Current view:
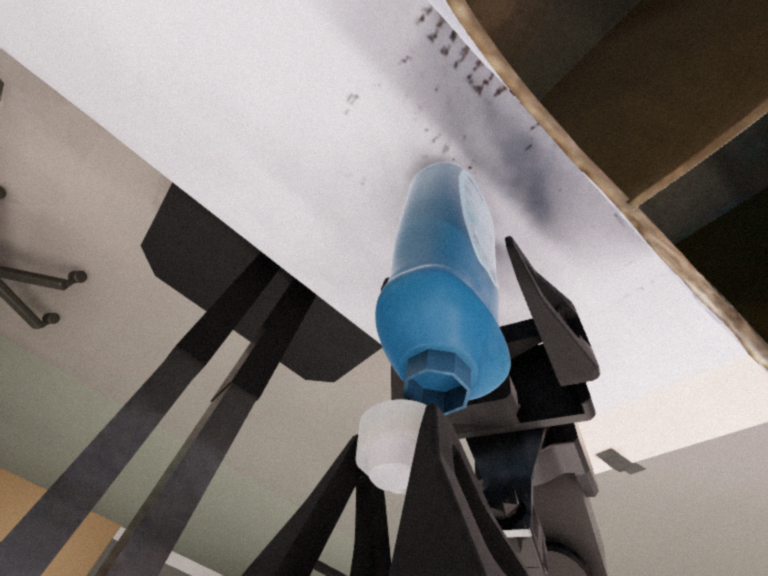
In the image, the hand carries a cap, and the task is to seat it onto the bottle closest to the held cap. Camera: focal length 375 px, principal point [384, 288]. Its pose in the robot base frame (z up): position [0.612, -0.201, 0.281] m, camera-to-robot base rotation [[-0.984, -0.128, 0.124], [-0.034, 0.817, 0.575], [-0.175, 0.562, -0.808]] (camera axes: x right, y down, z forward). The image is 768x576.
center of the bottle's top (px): [435, 393]
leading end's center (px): [400, 426]
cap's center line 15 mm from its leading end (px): [401, 463]
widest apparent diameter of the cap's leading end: 82 px
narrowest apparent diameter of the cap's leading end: 51 px
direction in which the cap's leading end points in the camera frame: [0.01, -0.56, 0.83]
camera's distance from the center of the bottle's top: 14.9 cm
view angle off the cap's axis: 55°

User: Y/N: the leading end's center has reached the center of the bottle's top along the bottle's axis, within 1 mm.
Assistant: no
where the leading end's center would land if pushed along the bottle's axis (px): [403, 408]
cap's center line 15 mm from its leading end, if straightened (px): [394, 463]

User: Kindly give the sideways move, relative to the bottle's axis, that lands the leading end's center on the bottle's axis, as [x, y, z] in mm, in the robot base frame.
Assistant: [-11.6, -12.0, 0.0]

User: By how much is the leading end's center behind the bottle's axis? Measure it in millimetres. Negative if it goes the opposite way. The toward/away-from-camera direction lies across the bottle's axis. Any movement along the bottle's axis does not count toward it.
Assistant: 11.9

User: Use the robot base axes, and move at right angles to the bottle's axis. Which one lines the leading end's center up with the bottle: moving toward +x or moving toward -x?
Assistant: -x

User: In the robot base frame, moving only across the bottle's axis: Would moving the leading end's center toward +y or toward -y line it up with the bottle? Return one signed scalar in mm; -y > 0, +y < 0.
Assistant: 12.0

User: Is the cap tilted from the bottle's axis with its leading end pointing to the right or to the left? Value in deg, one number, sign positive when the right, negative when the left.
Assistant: -9

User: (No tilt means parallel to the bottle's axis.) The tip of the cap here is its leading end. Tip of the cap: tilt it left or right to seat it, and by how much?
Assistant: Right by 9°

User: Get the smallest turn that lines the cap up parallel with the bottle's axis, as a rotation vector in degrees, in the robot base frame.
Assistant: [-1, 9, 0]
